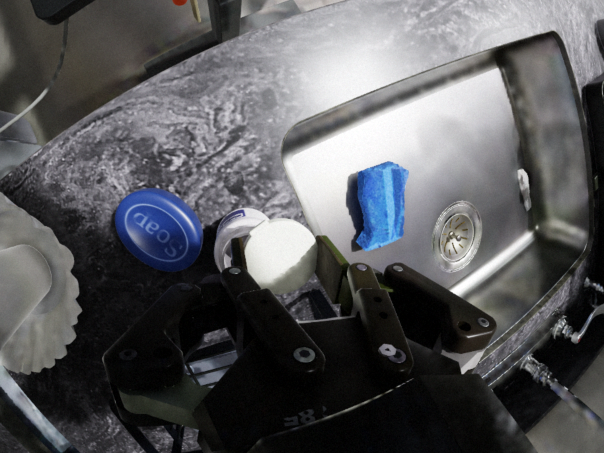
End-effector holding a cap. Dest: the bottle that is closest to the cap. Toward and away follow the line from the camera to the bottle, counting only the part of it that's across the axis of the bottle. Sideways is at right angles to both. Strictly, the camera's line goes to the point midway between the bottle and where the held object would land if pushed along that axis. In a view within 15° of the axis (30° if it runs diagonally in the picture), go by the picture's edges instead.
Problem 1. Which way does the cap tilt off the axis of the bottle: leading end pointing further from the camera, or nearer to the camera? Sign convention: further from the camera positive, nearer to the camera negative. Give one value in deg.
-3
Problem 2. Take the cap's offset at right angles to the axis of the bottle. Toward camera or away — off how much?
4.3 mm toward the camera.
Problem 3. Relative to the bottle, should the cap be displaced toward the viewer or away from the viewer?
Away from the viewer
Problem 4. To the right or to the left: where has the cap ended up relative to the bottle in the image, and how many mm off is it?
To the right, 17.4 mm
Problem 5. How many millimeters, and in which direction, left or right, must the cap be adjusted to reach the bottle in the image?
17.4 mm, left
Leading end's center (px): (279, 254)
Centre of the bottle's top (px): (250, 260)
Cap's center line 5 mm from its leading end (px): (280, 258)
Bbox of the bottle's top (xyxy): [221, 232, 279, 287]
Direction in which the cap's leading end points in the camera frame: [-0.03, -0.25, 0.97]
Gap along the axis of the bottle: 20.0 mm
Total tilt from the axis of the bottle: 3 degrees
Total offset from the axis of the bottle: 17.9 mm
